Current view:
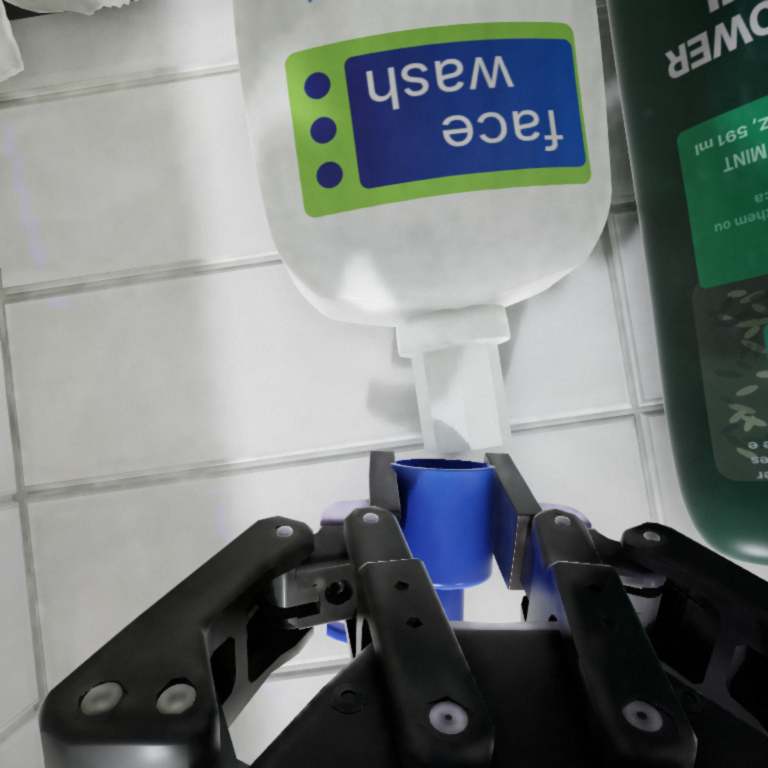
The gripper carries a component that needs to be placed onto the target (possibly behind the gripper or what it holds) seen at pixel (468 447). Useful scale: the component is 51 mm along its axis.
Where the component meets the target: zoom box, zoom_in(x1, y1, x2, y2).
zoom_in(350, 400, 610, 660)
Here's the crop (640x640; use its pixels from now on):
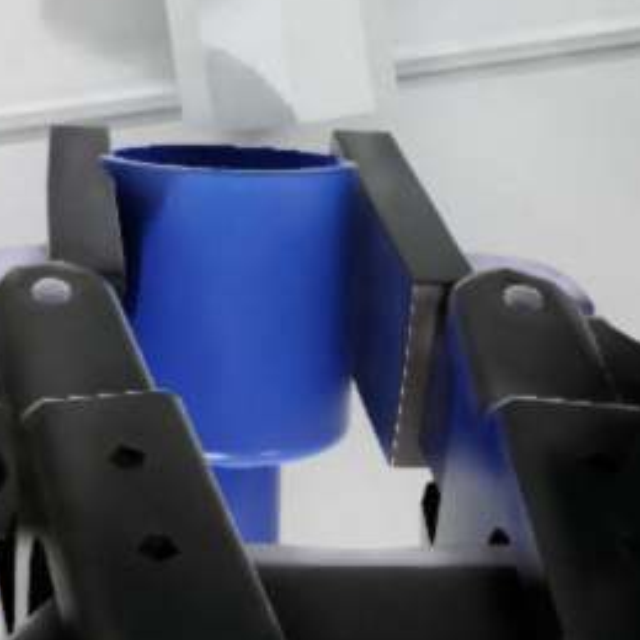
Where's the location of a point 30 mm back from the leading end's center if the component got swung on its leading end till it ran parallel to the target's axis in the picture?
x=264, y=418
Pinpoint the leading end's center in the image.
x=226, y=156
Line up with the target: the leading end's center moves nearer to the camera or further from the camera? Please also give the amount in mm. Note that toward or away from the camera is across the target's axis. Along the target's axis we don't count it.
Unclear from this view: probably between 7.0 mm nearer and 9.0 mm further. A closer look or another angle would help.
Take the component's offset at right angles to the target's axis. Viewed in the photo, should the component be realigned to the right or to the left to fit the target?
Right
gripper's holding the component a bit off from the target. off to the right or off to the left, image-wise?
to the left
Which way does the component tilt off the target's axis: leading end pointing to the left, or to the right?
Right
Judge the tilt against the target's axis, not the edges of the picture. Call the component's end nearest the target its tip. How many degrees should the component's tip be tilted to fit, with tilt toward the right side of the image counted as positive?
-10°
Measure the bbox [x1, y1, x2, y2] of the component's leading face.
[96, 143, 357, 172]
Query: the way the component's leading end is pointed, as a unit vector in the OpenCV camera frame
[0.02, -1.00, 0.03]
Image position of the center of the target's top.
x=291, y=116
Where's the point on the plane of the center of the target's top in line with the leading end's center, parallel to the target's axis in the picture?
x=222, y=127
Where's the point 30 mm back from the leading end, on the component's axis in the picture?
x=220, y=418
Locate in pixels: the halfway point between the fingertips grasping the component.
x=211, y=204
